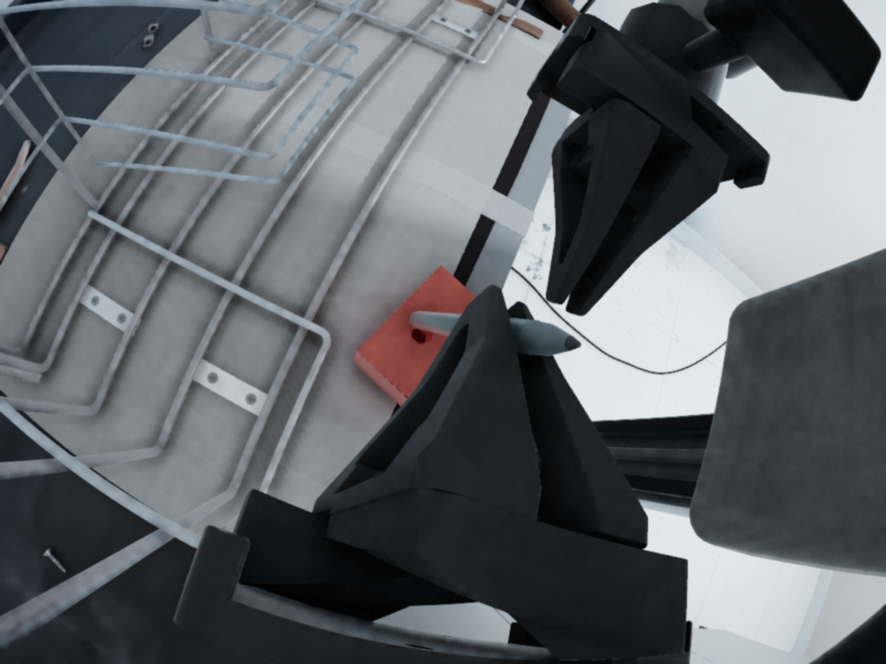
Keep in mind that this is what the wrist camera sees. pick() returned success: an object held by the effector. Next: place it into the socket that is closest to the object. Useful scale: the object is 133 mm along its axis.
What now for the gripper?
Tilt the object's rear end 4° to the left and 15° toward the top of the picture, pivoting on its leading end. Move the object 3 mm to the right and 6 mm toward the bottom of the picture. Then push it straight in.
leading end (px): [417, 319]
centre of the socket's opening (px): [422, 332]
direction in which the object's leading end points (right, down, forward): [-0.31, -0.07, 0.95]
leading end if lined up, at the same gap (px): [423, 331]
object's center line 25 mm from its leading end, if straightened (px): [428, 306]
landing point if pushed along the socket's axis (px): [415, 321]
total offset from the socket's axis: 7 mm
